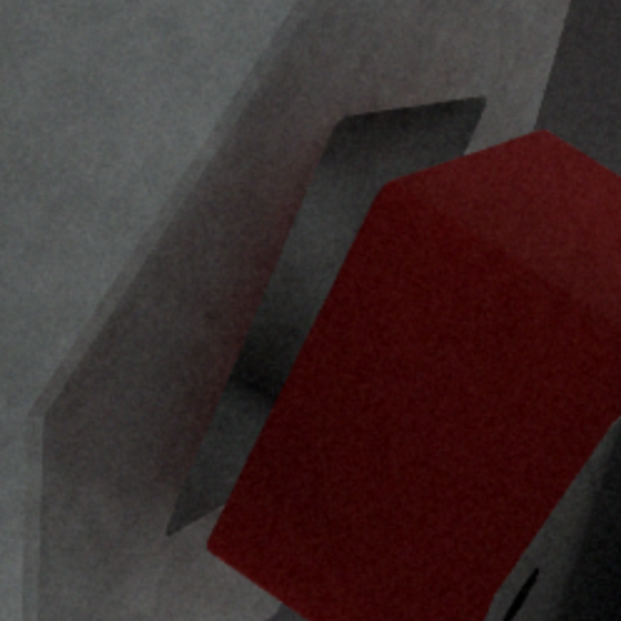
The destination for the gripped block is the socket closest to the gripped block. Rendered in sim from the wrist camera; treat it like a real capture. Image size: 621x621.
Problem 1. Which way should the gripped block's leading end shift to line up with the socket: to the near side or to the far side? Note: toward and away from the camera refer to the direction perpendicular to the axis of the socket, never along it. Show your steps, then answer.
Leading end at x=382, y=327, socket at x=337, y=301
Gap along the axis ≈ 5.2 mm
Pushed straight in, it lands at x=323, y=295
Its miss has a component of 14.9 px to the near side
Scale that way ≈ 3.61 px/mm
Offset = 14.9 / 3.61 = 4.1 mm
Final answer: Far side
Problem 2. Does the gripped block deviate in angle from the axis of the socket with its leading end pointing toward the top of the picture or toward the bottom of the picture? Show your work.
Leading end at x=382, y=327
10 mm back along its center line: x=490, y=398
If it were straight, that would be at x=496, y=389
The difference has a component of 10.9 px toward the bottom of the picture
At about 13.27 px/mm, that's 10.9 / 13.27 = 0.8 mm
Its rear end leans asin(0.8 / 10) = 5° that way, so its leading end points toward the top of the picture
Final answer: Up
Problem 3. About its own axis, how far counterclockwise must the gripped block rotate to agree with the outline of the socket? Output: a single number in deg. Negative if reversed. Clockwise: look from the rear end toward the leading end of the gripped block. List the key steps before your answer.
Across its leading end, its midline runs from x=300, y=490 to x=472, y=149
Matched to the socket, that would run from x=292, y=494 to x=479, y=148
So it's rolled about 5° counterclockwise
Final answer: -5
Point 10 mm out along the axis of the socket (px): x=447, y=361
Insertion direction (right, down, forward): [-0.87, -0.47, 0.14]
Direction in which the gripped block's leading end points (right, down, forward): [-0.83, -0.54, 0.15]
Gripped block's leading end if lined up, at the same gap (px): x=394, y=332
